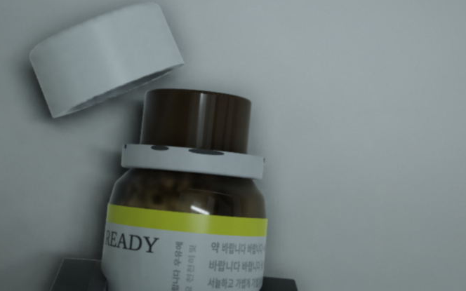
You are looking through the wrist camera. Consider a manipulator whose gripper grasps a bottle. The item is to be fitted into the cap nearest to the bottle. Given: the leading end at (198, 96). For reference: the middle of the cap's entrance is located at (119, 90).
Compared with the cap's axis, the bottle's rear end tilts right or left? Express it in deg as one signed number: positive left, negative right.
28
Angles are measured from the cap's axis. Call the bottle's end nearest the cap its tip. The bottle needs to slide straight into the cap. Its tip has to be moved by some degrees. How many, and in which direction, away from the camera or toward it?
5 degrees, toward the camera.
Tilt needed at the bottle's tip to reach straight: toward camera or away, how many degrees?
Toward, 5°
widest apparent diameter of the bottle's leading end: 107 px
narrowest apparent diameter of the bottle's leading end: 12 px
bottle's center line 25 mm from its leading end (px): (183, 262)
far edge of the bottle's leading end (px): (196, 101)
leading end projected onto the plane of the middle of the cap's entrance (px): (185, 63)
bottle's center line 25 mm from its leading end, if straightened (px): (261, 247)
